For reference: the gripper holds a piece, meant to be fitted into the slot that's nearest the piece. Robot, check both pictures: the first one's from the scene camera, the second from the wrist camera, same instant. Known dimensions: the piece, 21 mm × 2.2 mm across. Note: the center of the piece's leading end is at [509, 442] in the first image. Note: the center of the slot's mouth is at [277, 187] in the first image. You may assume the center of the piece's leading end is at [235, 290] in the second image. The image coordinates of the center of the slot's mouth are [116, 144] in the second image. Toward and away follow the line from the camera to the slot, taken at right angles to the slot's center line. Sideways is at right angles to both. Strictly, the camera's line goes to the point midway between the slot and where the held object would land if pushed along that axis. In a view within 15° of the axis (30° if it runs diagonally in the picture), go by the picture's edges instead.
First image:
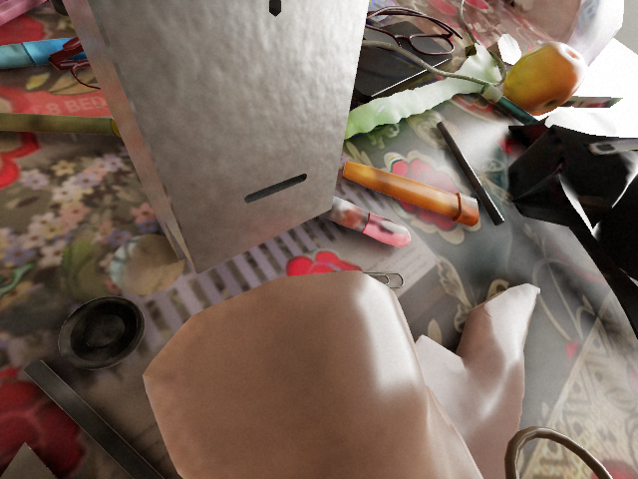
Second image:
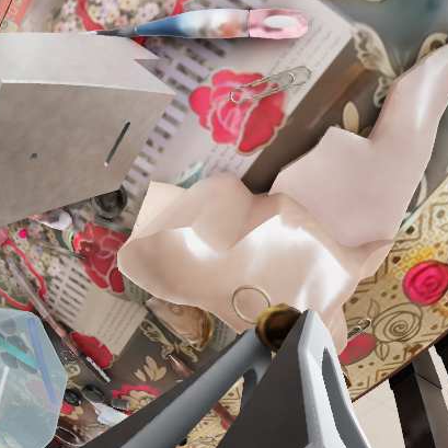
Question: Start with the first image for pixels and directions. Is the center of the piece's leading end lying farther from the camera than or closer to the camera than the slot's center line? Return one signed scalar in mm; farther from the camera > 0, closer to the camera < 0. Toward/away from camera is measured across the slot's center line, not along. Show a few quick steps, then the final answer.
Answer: The first image: leading end at [509, 442], slot at [277, 187]
The second image: leading end at [235, 290], slot at [116, 144]
Let g be the gap along the axis, d the offset away from the first image's camera, and s the offset downward in the first image
s ≈ 3.9 mm
In the first image it looks 48.5 mm out along the axis: 0.75 g + 0.66 d - 0.02 s = 48.5
In the second image it looks 9.2 mm across the axis (down is positive): -0.88 d + 0.47 s = 9.2
Solving: g = 72.1 mm, d = -8.4 mm
Answer: -8.4
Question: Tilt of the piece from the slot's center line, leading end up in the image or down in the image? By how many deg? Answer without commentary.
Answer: 4 degrees down
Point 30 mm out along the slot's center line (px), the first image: [346, 252]
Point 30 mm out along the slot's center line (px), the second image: [168, 193]
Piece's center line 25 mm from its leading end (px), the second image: [289, 335]
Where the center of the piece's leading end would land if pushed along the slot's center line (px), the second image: [100, 161]
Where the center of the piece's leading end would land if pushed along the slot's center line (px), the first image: [253, 182]
